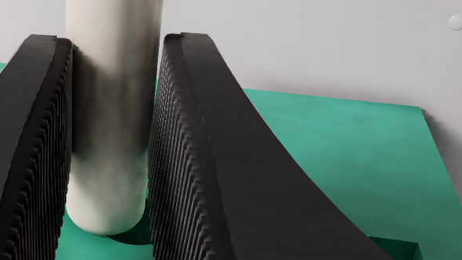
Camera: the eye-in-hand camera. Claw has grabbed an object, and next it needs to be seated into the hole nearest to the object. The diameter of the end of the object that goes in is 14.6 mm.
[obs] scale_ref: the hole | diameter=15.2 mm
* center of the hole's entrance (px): (136, 220)
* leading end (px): (104, 214)
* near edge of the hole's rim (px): (135, 245)
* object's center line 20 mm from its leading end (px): (108, 126)
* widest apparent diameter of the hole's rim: 82 px
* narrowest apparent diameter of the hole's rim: 47 px
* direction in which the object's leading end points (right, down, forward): [-0.02, 0.80, 0.60]
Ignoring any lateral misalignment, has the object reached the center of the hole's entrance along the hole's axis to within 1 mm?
yes
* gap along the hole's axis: 1 mm
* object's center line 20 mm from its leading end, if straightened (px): (108, 118)
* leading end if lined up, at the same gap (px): (136, 216)
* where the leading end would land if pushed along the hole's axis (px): (104, 217)
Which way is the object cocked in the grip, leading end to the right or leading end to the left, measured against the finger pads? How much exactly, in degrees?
right, 1.3°
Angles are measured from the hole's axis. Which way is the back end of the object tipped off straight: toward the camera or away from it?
The back end is tipped toward the camera.
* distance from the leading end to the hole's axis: 6 mm
